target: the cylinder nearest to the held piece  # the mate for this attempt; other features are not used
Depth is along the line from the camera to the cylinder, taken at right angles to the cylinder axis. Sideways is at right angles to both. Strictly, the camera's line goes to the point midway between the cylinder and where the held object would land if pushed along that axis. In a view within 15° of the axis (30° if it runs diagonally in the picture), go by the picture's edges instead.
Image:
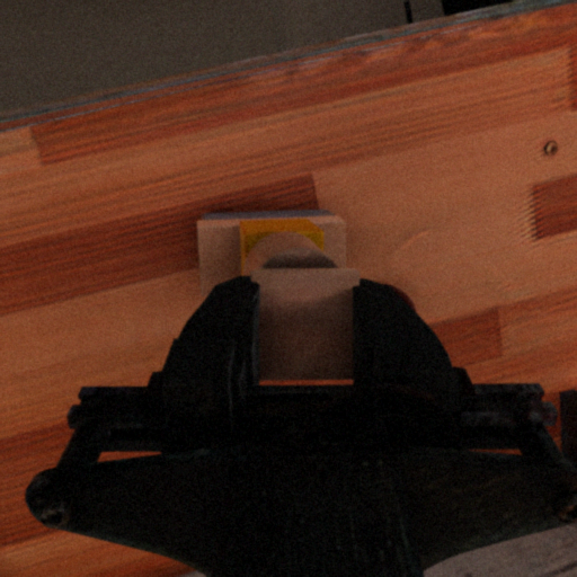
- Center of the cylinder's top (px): (298, 295)
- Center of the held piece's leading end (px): (304, 318)
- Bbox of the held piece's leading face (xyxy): [254, 267, 354, 368]
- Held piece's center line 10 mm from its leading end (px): (305, 323)
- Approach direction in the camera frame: [-0.15, -0.27, 0.95]
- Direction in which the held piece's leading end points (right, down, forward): [0.01, -0.09, 1.00]
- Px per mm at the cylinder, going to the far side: 3.1
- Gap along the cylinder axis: 5.5 mm
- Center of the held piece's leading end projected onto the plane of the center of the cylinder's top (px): (301, 312)
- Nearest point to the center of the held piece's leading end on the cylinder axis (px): (301, 301)

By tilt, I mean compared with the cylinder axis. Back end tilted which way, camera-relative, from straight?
Toward the camera.

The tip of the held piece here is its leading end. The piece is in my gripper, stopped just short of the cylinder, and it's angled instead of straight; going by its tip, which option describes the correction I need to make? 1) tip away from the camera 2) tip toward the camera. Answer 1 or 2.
2

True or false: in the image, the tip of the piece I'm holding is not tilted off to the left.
True

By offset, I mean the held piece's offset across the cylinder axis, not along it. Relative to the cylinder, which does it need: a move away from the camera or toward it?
toward
